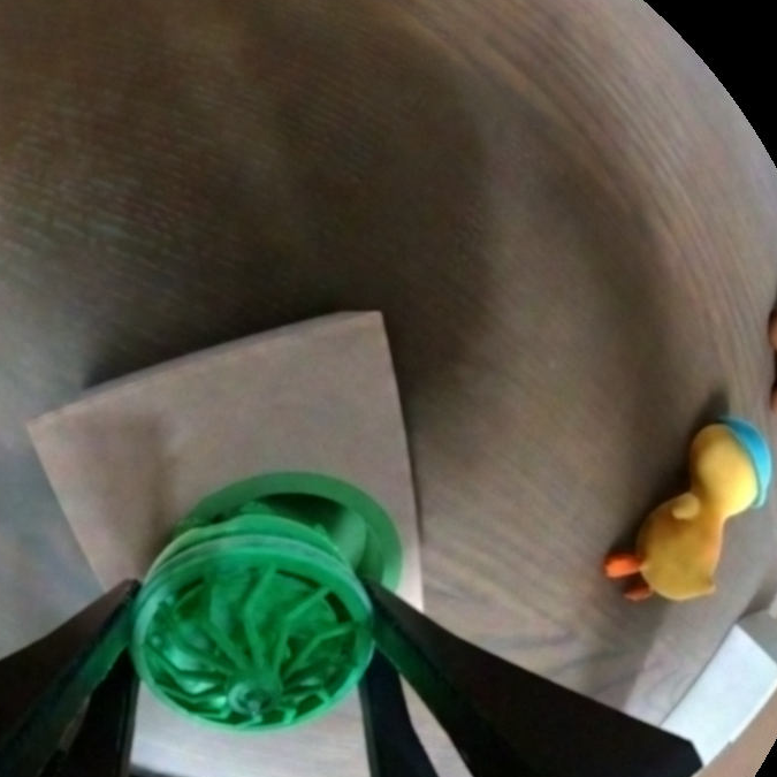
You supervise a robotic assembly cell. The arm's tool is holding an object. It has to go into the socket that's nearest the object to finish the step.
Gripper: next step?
Tilt the object's rear end 6.0° away from the camera, pivoting on its leading end. Move the object 9.2 mm right. Then guide it straight in.
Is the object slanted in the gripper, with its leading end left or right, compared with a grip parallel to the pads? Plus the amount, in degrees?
Left, 0.3°
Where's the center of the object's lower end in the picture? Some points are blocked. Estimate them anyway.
(249, 595)
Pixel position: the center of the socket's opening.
(285, 584)
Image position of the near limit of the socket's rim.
(278, 491)
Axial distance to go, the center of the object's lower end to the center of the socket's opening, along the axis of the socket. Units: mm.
3.7 mm
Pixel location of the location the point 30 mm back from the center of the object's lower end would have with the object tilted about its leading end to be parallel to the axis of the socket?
(252, 689)
